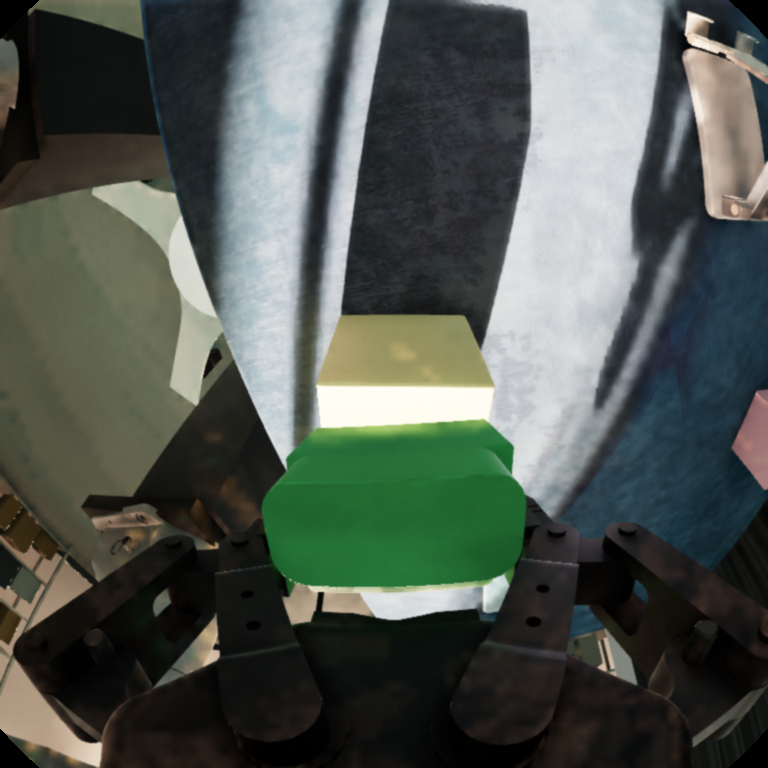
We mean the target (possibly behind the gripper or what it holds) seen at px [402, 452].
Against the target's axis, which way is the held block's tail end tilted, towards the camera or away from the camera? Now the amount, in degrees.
Towards, 25°

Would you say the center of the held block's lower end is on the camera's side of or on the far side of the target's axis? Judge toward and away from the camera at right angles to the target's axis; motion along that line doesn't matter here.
Far side

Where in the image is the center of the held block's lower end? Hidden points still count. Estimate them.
x=400, y=500

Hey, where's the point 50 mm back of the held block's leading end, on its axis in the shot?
x=398, y=576

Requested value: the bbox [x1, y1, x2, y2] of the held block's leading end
[306, 417, 486, 564]

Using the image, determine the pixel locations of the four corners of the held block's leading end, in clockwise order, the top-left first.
x=306, y=427, x=486, y=417, x=482, y=558, x=325, y=564

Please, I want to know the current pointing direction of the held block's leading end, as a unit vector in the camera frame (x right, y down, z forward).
[0.05, -0.11, 0.99]

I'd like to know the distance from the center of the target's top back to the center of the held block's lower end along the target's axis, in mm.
24.5 mm

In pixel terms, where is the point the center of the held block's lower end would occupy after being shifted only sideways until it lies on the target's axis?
x=401, y=495

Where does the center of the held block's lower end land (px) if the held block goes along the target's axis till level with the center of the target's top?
x=401, y=457
